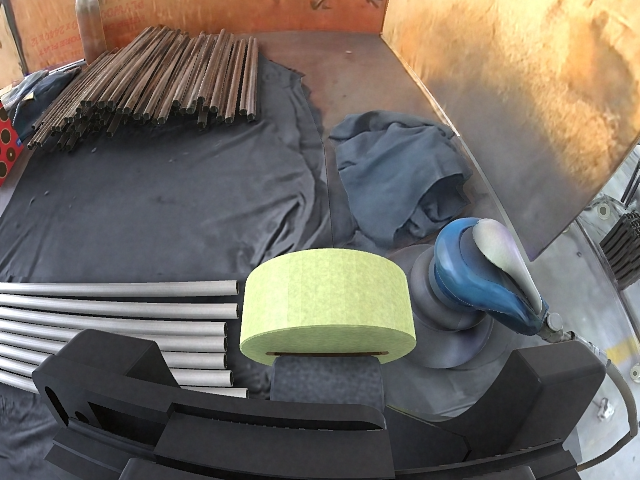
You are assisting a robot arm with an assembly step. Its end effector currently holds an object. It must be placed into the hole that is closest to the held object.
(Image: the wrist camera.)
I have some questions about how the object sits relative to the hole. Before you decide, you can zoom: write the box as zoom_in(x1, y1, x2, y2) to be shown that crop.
zoom_in(190, 260, 410, 480)
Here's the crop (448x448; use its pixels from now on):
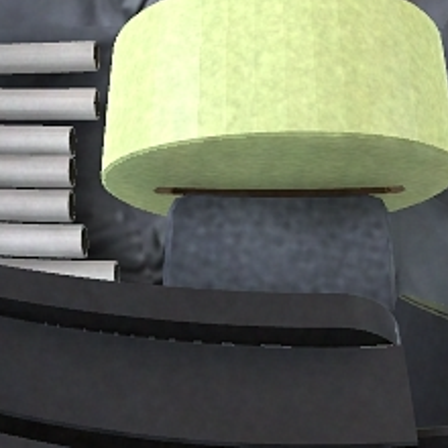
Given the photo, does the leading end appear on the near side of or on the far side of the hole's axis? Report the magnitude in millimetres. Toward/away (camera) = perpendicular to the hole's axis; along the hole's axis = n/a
Hard to tell from this view: probably between 8.0 mm to the near side and 2.0 mm to the far side. A closer look or another angle would help.
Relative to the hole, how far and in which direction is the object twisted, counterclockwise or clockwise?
It's twisted 3° counterclockwise.
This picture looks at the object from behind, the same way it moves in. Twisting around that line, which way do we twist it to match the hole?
Clockwise.
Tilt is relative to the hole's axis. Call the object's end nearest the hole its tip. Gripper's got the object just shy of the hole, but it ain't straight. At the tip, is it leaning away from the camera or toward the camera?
Away
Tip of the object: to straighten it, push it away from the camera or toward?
Toward
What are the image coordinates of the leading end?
(279, 194)
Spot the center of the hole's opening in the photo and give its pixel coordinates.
(281, 192)
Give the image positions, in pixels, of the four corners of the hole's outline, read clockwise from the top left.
(167, 187), (395, 186), (389, 193), (169, 194)
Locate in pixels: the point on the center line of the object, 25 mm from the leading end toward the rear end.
(279, 282)
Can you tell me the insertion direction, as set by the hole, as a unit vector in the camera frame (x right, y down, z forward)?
[-0.02, -0.82, 0.58]
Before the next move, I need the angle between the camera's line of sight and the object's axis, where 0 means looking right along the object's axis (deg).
69°
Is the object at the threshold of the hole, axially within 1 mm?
yes
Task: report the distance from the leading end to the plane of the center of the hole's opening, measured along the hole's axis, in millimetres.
0.5 mm
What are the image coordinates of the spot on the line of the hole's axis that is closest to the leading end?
(281, 194)
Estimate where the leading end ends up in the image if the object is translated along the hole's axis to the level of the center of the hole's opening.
(279, 192)
